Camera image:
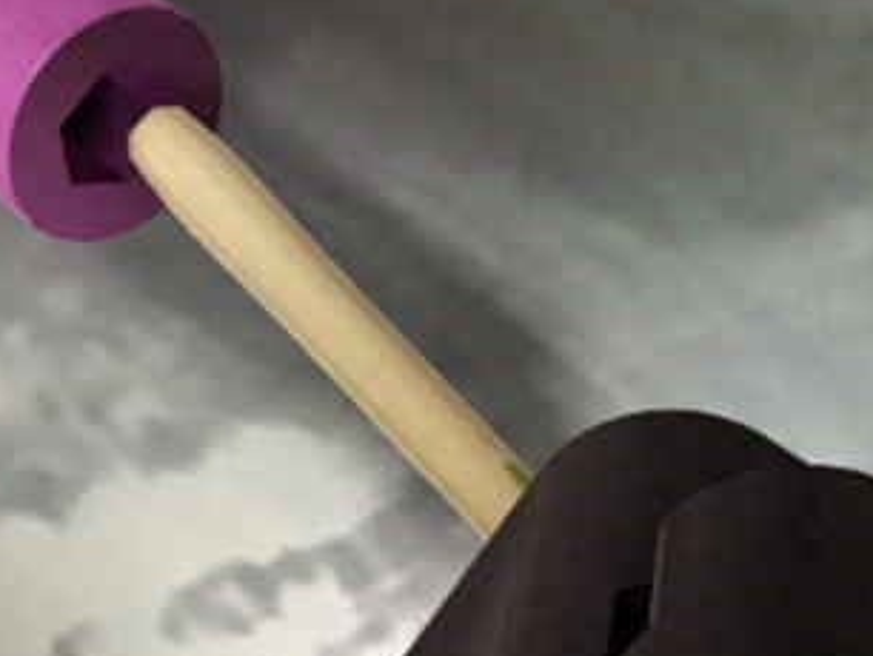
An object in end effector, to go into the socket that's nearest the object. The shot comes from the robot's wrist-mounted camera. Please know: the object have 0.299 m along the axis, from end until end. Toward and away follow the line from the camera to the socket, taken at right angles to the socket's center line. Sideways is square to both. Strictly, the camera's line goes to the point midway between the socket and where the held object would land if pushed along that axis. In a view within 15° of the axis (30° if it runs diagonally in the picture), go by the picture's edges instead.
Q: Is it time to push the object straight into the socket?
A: No. Swing the object's back end 9.4° toward the top of the picture and 10.0° to the near side, pivoting on its leading end. Then slide it straight in.
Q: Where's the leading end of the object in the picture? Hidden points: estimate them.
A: (146, 123)
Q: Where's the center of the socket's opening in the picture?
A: (118, 126)
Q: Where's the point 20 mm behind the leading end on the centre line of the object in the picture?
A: (287, 271)
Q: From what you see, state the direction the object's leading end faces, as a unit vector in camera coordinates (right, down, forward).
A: [-0.62, -0.61, 0.50]
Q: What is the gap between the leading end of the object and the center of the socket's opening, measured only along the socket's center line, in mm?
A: 2 mm
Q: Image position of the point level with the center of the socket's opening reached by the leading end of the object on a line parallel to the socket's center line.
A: (136, 115)
